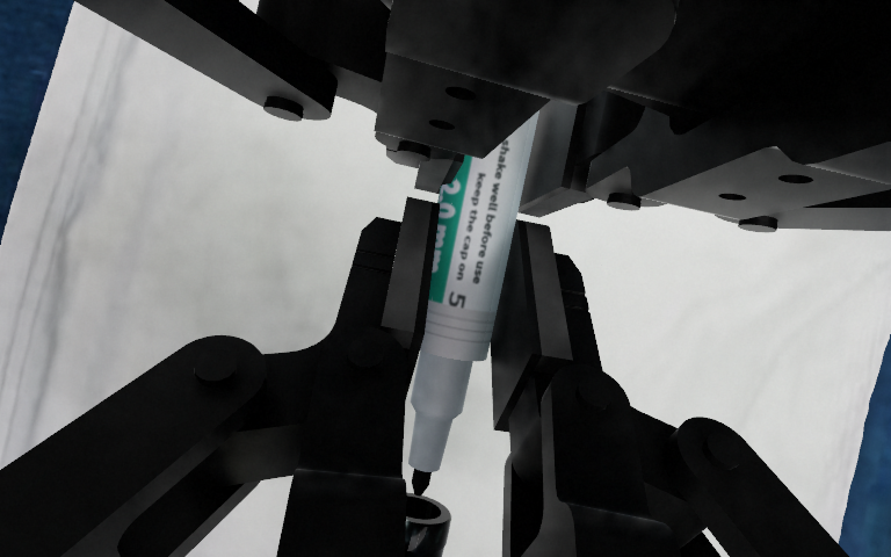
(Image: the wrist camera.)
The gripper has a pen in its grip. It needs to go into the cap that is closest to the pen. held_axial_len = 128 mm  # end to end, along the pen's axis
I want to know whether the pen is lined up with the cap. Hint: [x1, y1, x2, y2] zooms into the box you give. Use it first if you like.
[310, 317, 550, 557]
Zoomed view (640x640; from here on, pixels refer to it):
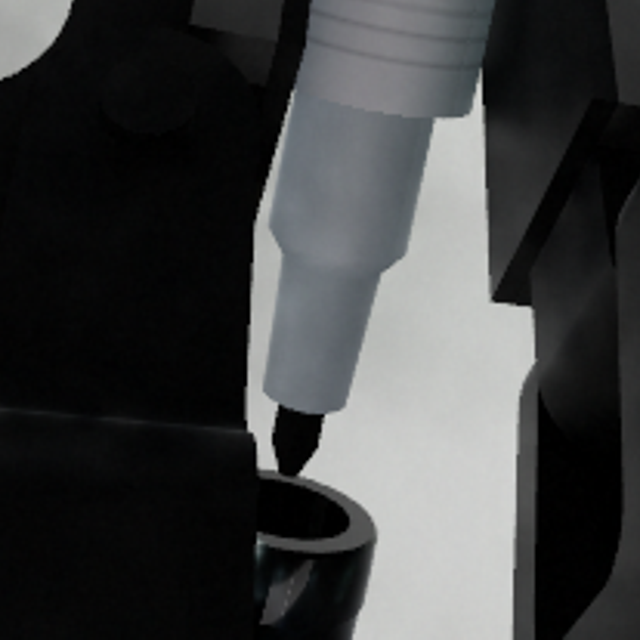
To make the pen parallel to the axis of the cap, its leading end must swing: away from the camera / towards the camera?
towards
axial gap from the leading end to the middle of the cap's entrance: 3 mm
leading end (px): [288, 473]
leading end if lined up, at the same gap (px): [288, 466]
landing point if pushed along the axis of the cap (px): [279, 515]
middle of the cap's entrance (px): [279, 507]
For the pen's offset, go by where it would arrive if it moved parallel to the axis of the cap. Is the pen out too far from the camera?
No
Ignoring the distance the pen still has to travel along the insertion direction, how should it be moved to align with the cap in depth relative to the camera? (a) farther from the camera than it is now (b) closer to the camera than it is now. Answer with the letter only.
a
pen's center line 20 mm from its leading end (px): [338, 231]
